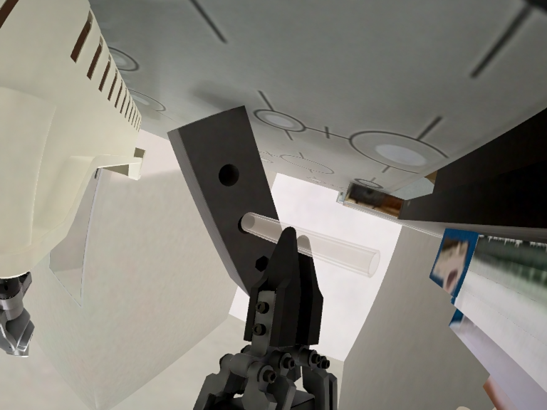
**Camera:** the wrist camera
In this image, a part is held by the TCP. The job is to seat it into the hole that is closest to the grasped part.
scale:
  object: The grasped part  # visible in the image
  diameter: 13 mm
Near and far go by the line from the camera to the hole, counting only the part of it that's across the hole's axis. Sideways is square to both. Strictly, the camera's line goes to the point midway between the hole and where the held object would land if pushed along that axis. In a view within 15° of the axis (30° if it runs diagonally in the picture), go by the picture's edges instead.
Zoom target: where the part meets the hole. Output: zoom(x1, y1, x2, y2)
zoom(190, 180, 290, 280)
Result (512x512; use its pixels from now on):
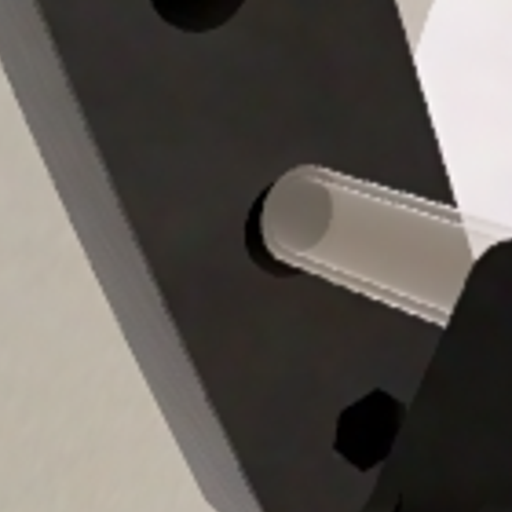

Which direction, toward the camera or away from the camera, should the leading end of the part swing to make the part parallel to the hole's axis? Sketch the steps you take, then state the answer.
If it were straight, the part would be seen about 34° from end-on
It's seen about 40° from end-on
Its back end leans 40 - 34 = 6° away from the camera, so its leading end points toward the camera
Answer: away

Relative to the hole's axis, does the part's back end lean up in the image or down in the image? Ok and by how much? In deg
up, 6 degrees

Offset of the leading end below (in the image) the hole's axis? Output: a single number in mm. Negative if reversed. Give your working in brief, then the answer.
Leading end at (302, 215), hole at (291, 226)
Gap along the axis ≈ 2.0 mm
Pushed straight in, it lands at (294, 210)
Its miss has a component of 15.2 px up in the image
Scale that way ≈ 7.66 px/mm
Offset = 15.2 / 7.66 = 2.0 mm
Answer: -2.0

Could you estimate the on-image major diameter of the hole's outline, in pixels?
107 px

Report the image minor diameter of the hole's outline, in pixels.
87 px

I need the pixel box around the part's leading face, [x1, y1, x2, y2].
[261, 166, 340, 263]

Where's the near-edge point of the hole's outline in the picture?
(252, 203)

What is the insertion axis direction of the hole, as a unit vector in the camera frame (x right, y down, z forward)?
[-0.57, -0.22, 0.79]

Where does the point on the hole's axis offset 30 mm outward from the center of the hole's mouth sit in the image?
(422, 302)

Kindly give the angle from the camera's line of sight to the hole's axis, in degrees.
34 degrees

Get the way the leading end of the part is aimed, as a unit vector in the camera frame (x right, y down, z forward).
[-0.68, -0.16, 0.72]

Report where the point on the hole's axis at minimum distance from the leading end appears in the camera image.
(299, 230)
